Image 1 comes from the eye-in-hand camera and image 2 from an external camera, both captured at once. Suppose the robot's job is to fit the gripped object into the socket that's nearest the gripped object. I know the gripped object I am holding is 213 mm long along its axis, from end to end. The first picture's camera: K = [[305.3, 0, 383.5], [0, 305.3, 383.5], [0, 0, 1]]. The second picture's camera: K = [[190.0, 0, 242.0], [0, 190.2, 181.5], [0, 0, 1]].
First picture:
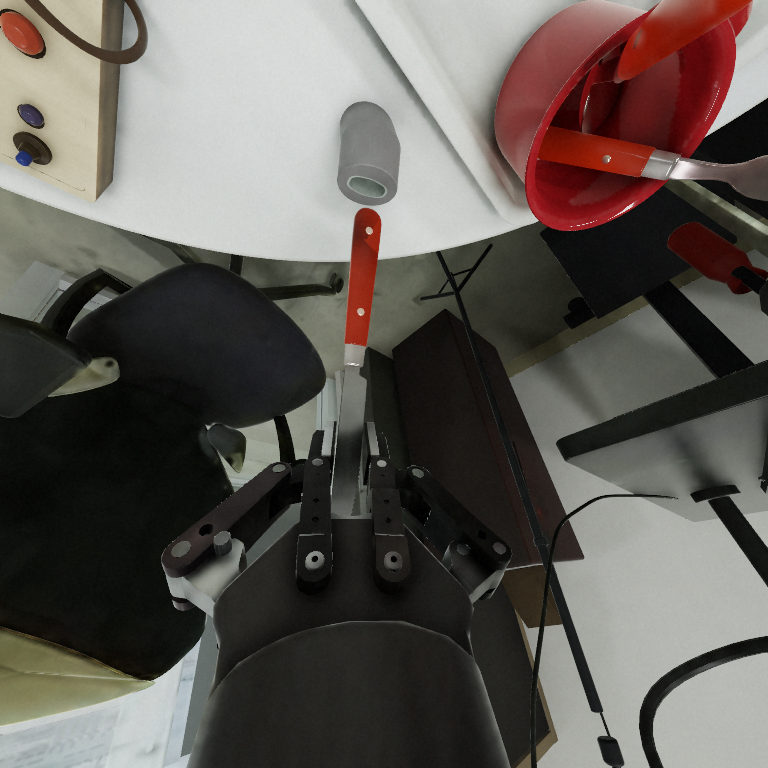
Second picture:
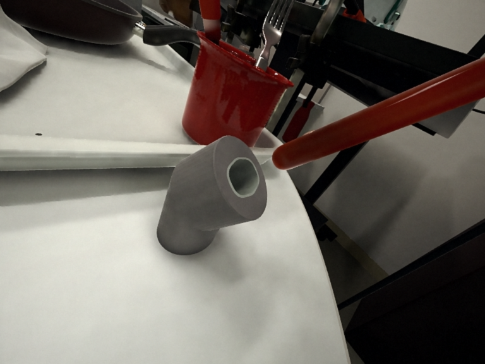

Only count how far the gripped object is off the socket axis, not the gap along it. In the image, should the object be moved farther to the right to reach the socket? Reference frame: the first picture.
No

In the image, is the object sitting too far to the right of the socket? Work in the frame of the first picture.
Yes
